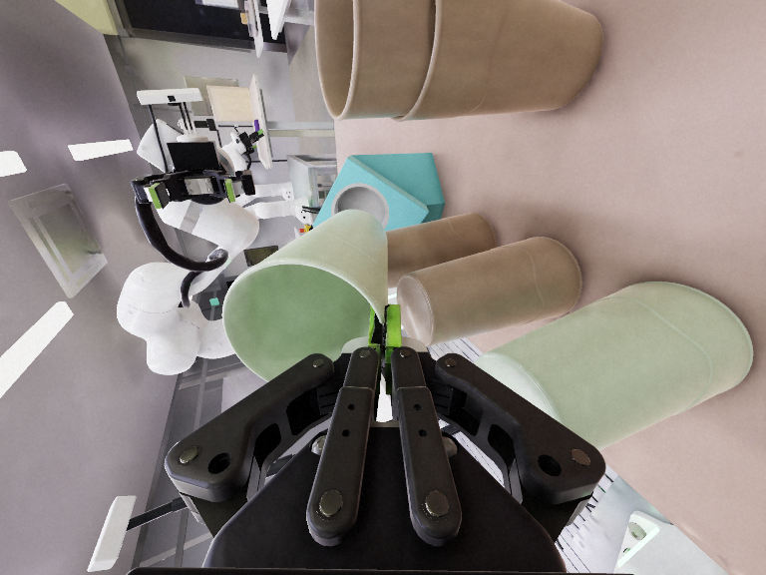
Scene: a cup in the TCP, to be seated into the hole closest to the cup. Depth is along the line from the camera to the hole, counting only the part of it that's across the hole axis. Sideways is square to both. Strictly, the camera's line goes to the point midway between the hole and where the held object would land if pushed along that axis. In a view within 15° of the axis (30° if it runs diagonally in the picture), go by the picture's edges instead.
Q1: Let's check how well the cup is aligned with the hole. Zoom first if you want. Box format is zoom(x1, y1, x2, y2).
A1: zoom(220, 130, 470, 380)
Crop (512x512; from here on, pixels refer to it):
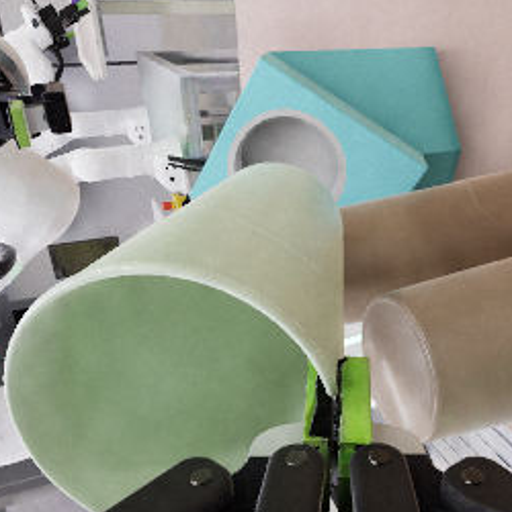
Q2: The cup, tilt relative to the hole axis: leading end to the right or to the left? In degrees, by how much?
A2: 4 degrees right
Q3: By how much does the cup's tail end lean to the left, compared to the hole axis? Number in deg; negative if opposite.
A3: +4
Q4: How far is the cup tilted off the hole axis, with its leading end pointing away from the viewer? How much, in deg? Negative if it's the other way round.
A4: 0
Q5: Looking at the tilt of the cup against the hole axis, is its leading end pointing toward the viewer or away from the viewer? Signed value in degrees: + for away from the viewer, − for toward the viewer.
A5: 0
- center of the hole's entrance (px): [287, 171]
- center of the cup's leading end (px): [276, 228]
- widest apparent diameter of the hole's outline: 108 px
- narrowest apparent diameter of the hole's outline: 103 px
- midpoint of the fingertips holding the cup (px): [337, 389]
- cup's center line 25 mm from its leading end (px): [267, 245]
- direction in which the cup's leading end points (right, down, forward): [0.08, -0.46, 0.88]
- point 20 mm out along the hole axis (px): [284, 179]
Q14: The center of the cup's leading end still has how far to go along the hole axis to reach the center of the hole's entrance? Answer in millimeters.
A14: Can't tell exactly from this far: about 86 to 128 mm. A closer look would settle it.
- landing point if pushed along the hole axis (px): [296, 168]
